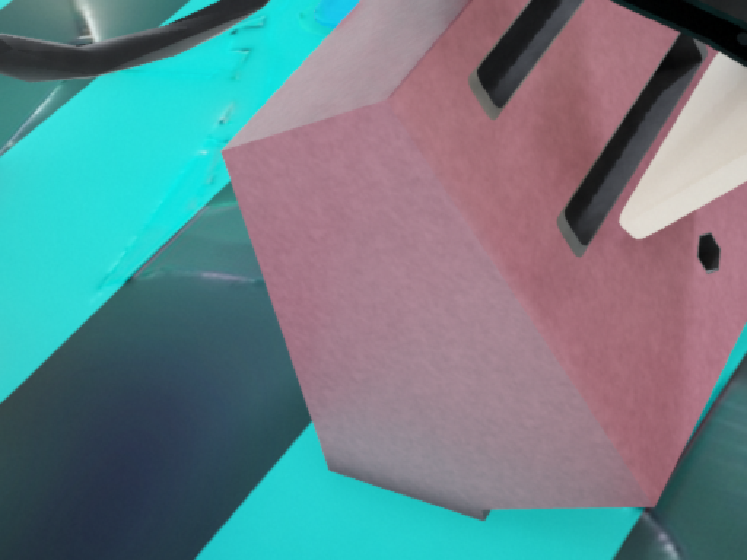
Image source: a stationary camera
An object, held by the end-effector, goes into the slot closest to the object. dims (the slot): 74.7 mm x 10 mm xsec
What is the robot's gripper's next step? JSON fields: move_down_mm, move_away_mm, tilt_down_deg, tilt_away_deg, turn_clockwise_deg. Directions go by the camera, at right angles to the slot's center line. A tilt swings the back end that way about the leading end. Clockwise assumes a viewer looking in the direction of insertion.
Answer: {"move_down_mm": -4.8, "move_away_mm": -0.4, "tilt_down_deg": 15, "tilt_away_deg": 9, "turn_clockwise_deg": 1}

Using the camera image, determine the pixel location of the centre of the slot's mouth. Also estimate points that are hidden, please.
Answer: (638, 130)

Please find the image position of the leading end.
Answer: (674, 143)

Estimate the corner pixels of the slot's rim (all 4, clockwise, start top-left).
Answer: (685, 25), (703, 58), (584, 249), (562, 213)

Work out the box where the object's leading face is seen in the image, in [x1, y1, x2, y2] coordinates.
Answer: [612, 54, 730, 242]

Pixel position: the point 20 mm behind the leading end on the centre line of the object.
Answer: (736, 103)

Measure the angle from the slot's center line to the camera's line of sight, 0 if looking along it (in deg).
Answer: 57°

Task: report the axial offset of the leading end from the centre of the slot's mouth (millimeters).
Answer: 8.5 mm

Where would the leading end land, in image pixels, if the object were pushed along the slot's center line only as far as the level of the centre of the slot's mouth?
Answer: (643, 150)
